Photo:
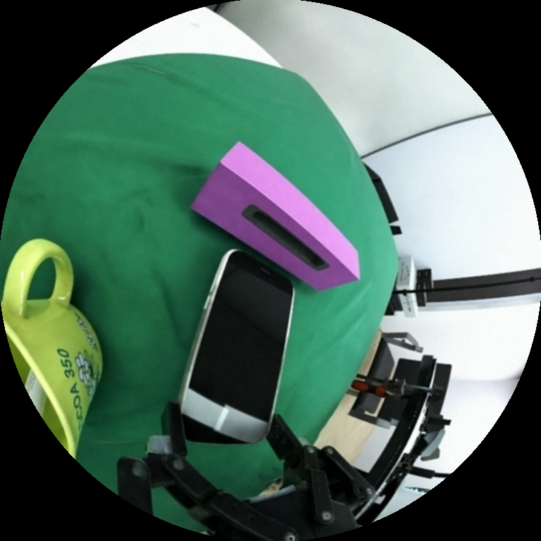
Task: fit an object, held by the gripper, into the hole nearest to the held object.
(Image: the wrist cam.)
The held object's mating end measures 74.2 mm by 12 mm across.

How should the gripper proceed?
Shift the object 18 mm right and 28 mm to the near side. Then slide it straight in.
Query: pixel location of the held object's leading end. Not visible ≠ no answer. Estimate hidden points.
[263, 266]
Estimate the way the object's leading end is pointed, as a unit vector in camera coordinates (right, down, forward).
[0.19, -0.84, 0.52]
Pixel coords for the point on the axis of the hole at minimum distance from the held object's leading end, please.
[289, 252]
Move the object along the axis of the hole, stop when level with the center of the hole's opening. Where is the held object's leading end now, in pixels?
[265, 257]
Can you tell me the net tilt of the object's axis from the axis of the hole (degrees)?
0°
